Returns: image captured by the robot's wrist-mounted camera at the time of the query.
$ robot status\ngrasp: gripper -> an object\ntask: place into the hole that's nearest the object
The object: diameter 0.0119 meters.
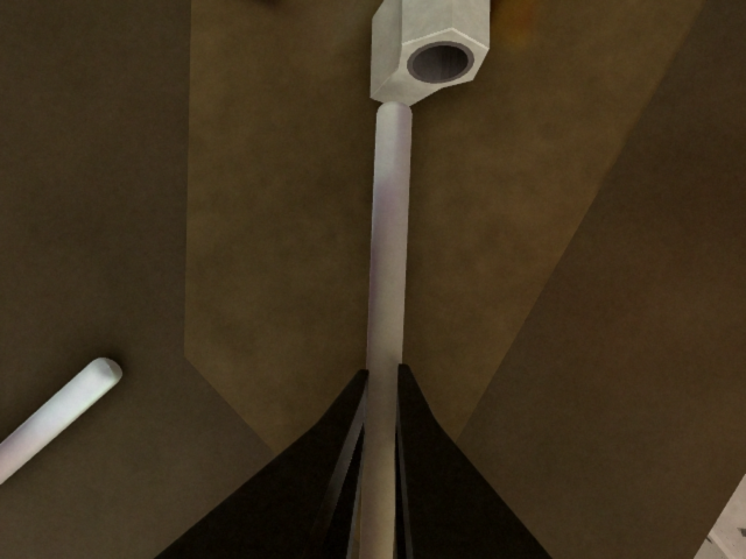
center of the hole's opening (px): (440, 64)
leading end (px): (394, 109)
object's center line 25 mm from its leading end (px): (391, 179)
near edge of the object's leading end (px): (393, 98)
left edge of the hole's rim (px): (412, 65)
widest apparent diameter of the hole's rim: 56 px
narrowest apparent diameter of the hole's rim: 34 px
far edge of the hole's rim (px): (438, 80)
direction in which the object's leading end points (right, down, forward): [0.05, -0.99, 0.14]
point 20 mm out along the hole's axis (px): (438, 126)
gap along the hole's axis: 9.1 mm
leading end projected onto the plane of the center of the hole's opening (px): (395, 83)
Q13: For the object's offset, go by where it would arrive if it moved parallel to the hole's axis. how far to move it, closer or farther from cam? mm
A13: closer, 9.2 mm
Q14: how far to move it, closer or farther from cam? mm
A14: closer, 9.2 mm
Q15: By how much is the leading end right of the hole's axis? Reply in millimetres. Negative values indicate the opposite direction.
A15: -14.3
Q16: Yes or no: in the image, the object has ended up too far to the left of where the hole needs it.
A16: Yes
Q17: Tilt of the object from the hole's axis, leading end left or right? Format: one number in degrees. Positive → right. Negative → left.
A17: 0.6
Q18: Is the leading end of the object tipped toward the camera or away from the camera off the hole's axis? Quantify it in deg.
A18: 4.7° away
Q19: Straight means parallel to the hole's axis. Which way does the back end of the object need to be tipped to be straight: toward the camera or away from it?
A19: The back end needs to be tipped away from the camera.
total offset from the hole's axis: 17.0 mm
